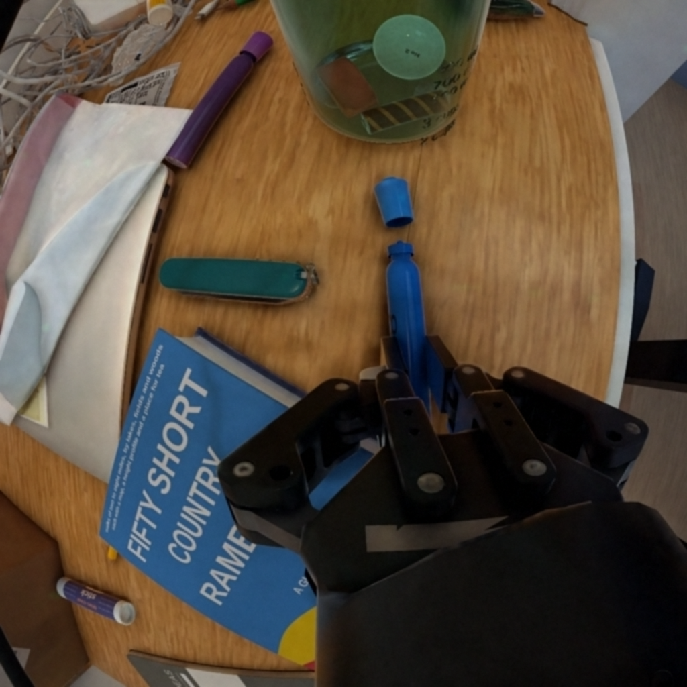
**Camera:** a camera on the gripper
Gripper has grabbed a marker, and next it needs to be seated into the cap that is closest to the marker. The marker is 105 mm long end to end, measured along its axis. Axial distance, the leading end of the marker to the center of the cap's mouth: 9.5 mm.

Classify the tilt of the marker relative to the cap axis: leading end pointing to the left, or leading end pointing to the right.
right
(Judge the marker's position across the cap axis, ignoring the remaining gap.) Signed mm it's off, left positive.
2.1 mm
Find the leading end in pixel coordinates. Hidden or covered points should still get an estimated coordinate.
[399, 240]
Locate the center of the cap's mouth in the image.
[399, 222]
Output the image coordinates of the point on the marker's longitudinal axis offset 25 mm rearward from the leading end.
[404, 288]
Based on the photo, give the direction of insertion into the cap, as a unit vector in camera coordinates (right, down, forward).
[-0.17, -0.98, 0.03]
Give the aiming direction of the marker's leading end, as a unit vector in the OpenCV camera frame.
[-0.07, -1.00, 0.02]
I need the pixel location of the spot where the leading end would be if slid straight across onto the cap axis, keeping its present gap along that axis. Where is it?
[403, 239]
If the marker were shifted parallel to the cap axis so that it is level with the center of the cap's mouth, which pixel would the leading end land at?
[395, 223]
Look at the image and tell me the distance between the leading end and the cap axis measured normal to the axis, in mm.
2.1
